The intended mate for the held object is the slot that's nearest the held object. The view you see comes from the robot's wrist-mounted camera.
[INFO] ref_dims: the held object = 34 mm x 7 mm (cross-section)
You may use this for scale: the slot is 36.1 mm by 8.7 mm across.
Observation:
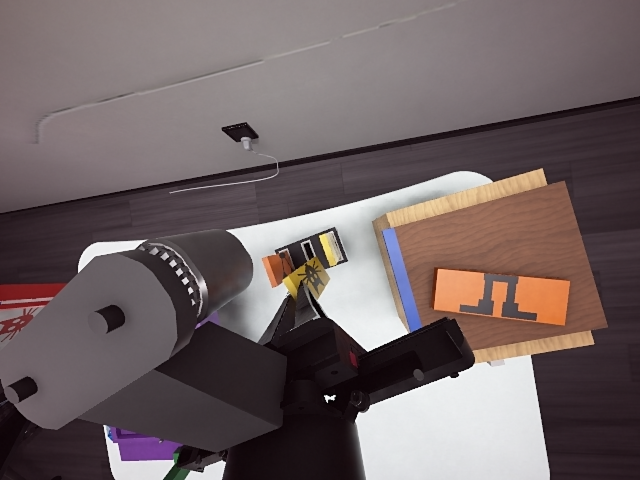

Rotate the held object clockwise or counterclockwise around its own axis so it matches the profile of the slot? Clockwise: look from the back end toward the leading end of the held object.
clockwise
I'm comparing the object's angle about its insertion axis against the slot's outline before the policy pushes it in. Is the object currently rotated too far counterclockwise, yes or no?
Yes.
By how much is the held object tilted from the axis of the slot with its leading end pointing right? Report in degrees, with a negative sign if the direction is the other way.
+5
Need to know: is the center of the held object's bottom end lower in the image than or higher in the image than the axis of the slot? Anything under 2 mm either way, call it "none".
lower
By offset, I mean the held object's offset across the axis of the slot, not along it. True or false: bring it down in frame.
False
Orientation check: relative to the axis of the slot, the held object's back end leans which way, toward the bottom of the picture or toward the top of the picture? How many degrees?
4° down
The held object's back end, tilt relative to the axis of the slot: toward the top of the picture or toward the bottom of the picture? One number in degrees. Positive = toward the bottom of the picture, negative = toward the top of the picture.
+4
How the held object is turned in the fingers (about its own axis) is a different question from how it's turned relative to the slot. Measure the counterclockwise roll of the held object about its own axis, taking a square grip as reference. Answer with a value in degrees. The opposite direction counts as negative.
0
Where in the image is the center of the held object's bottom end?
[321, 268]
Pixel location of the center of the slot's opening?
[310, 255]
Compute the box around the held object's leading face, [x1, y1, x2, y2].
[311, 255, 330, 281]
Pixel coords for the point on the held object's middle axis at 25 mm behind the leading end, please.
[316, 273]
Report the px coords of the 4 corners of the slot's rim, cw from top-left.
[302, 244], [308, 241], [318, 267], [311, 269]
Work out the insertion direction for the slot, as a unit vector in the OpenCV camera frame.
[0.15, -0.03, 0.99]
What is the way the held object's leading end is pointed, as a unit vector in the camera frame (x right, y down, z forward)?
[0.23, -0.10, 0.97]
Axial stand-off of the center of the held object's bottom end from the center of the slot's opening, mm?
Hard to tell when looking along the axis: roughly 1 to 29 mm. A look from the side would help.
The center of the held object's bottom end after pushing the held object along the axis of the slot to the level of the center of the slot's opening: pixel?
[323, 265]
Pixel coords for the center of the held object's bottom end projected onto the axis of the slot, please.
[306, 257]
